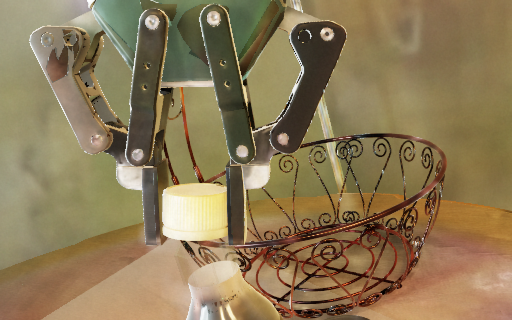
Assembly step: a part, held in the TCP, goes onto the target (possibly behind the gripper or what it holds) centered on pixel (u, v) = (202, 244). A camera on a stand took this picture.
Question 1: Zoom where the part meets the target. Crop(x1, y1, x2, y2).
crop(170, 180, 270, 280)
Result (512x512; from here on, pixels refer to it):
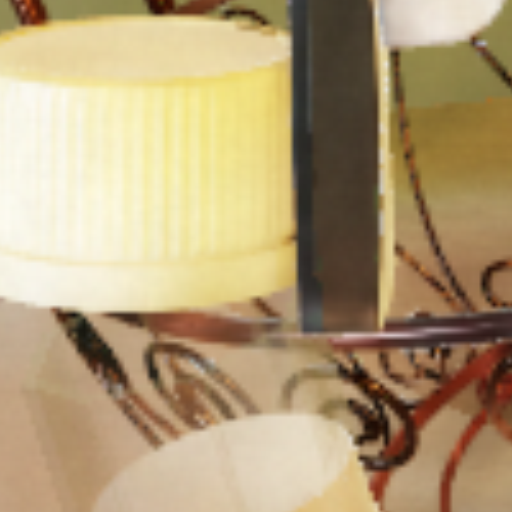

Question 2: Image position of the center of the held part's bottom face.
(141, 260)

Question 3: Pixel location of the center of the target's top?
(165, 328)

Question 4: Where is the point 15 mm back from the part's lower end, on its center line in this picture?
(140, 101)

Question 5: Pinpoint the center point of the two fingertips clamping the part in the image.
(148, 311)

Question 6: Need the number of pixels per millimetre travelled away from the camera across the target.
3.9

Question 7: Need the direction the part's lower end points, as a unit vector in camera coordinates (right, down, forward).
[-0.01, 0.99, 0.14]

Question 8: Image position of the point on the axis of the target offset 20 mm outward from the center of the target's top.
(101, 129)

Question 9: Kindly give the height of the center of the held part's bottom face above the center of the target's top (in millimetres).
6

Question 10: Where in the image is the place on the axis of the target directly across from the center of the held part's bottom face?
(147, 272)

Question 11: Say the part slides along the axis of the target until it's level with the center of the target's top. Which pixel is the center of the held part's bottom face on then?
(159, 315)

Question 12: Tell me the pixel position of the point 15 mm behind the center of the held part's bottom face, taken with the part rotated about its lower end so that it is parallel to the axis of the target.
(94, 111)

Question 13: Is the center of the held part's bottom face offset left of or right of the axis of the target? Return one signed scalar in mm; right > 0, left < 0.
0

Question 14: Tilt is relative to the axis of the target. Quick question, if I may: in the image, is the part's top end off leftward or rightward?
It is off 17° rightward.

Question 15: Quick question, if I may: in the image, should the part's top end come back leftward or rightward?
It should come back 17° leftward.

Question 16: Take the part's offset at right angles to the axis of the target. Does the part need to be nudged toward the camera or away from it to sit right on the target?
Toward it

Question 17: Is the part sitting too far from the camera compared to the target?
Yes

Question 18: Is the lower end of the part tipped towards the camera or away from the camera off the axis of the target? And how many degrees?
4° towards

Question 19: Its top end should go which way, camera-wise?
Toward the camera.
